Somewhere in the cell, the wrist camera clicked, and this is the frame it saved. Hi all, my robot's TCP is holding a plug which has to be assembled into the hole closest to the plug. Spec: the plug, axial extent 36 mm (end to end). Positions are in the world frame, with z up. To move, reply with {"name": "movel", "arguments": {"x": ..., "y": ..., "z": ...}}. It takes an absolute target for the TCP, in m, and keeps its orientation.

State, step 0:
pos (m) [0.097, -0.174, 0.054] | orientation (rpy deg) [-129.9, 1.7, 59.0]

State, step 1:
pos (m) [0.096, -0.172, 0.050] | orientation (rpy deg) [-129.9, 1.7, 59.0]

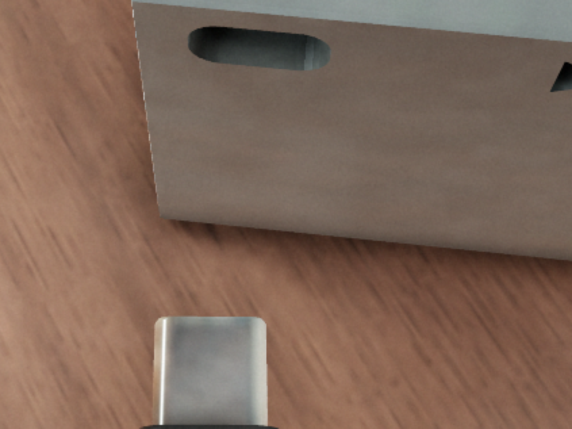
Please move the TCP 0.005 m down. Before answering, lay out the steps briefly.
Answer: Now at [0.096, -0.172, 0.050]
Move by [0.000, 0.000, -0.005]
x: 0.096 + 0.000 = 0.096
y: -0.172 + 0.000 = -0.172
z: 0.050 - 0.005 = 0.045
=> {"name": "movel", "arguments": {"x": 0.096, "y": -0.172, "z": 0.045}}
